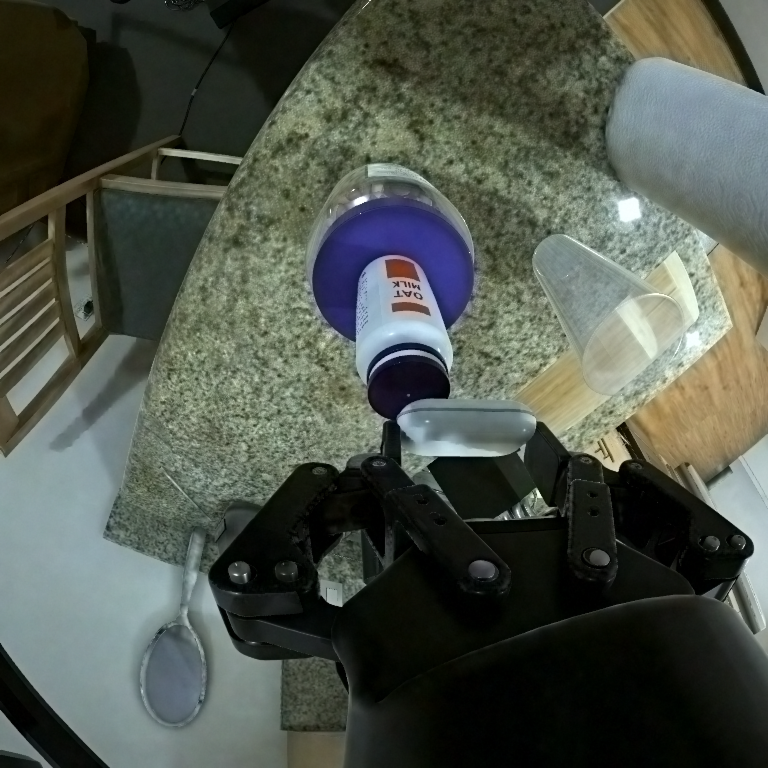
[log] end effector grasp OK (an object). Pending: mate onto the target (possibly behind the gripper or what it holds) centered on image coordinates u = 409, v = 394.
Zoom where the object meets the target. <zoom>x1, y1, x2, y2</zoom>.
<zoom>330, 250, 640, 560</zoom>
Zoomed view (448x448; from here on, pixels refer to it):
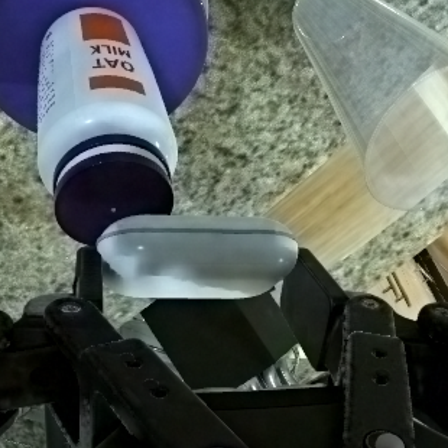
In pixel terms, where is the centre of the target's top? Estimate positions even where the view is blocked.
[114, 208]
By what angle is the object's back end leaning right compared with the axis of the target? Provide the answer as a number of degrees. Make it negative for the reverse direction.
-12
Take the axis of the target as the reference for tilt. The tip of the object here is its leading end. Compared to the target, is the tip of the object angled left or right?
Right.
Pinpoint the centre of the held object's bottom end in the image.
[194, 231]
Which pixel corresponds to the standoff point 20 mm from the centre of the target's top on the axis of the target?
[121, 255]
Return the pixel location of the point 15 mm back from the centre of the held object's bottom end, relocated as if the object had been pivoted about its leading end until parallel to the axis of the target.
[204, 268]
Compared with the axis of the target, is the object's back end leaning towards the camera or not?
No
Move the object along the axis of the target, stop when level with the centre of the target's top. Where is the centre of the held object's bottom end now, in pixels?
[186, 203]
